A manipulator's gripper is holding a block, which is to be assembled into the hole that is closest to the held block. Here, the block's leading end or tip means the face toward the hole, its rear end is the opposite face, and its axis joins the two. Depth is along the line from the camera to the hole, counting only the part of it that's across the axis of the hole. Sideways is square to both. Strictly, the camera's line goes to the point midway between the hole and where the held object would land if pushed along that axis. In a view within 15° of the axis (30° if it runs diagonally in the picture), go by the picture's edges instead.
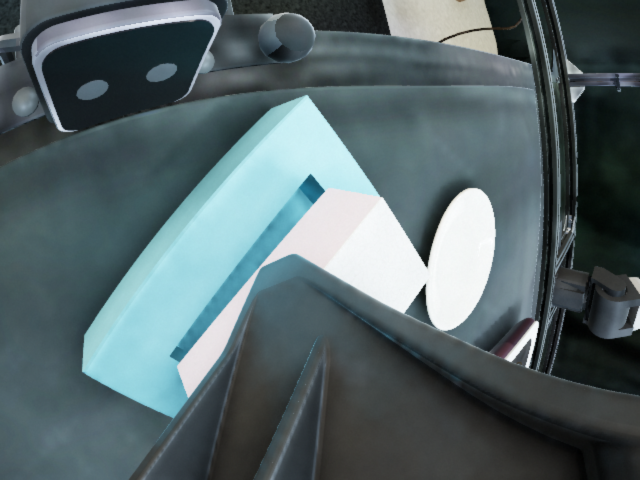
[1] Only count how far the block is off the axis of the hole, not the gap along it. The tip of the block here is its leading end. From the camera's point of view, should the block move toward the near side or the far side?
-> Toward the near side.
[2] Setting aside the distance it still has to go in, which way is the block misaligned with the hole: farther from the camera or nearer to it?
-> Farther
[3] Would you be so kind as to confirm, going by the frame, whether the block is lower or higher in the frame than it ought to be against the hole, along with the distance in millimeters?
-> Lower, 2.2 mm
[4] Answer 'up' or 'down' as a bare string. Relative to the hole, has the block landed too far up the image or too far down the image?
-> down
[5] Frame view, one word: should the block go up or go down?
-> up
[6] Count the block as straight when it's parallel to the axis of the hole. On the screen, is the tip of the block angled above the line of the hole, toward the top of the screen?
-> Yes
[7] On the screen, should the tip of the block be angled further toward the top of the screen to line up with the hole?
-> No
